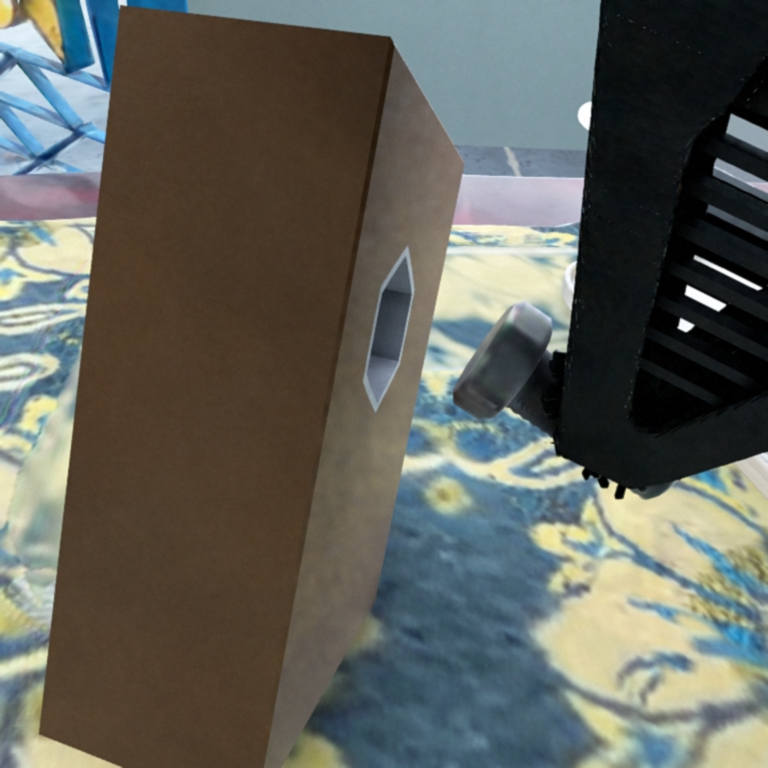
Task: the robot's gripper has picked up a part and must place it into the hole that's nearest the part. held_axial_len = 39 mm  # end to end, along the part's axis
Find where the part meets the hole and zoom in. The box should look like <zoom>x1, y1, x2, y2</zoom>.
<zoom>300, 220, 580, 500</zoom>
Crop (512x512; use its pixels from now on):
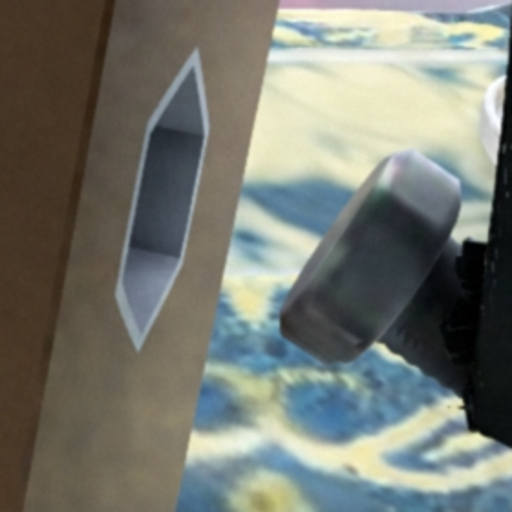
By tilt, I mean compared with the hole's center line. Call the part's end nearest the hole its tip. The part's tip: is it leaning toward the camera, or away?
toward
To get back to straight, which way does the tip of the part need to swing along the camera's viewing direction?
Away from the camera
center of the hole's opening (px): (166, 202)
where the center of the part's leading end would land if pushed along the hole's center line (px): (163, 199)
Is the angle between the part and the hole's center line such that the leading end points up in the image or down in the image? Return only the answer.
up
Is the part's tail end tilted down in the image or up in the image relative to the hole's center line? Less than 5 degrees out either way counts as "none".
down
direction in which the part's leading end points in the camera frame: [-0.83, -0.56, 0.02]
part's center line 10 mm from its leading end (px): (419, 293)
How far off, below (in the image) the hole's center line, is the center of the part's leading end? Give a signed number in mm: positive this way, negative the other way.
-0.3
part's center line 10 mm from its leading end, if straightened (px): (437, 257)
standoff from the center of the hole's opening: 16.8 mm
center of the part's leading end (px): (332, 235)
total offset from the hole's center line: 1.7 mm
